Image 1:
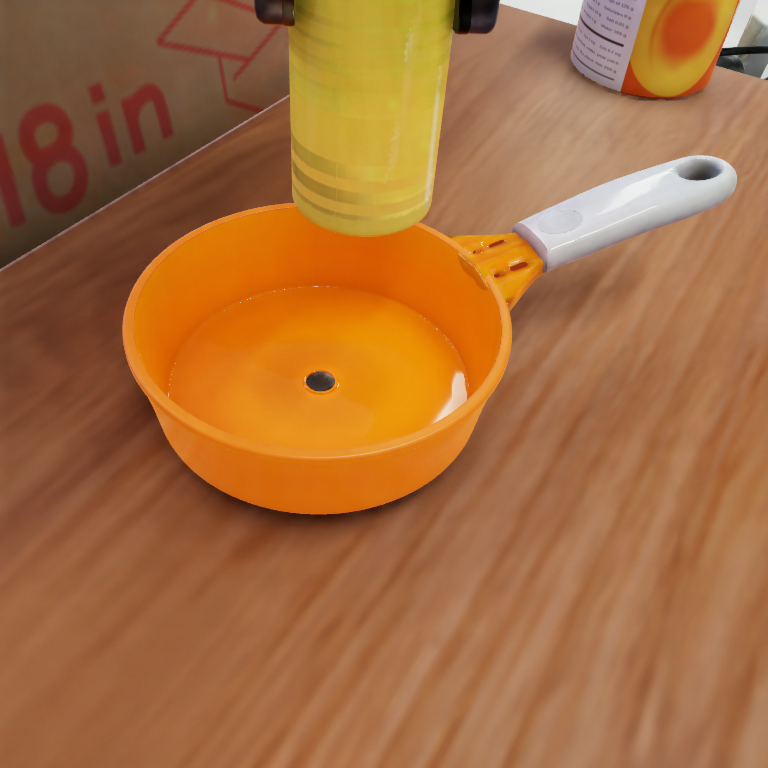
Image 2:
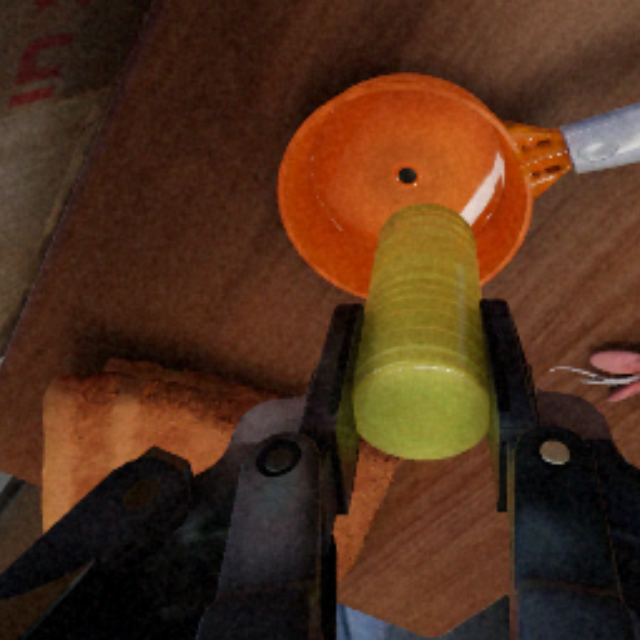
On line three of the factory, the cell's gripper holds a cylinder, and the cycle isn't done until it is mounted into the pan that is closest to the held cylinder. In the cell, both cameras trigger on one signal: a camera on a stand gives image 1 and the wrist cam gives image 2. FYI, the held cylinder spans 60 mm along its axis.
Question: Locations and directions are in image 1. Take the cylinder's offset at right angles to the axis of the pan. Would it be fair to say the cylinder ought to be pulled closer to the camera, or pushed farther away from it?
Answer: pulled

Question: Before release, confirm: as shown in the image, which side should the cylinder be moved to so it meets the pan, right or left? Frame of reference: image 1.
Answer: Left

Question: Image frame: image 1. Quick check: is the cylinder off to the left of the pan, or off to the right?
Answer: It's off to the right.
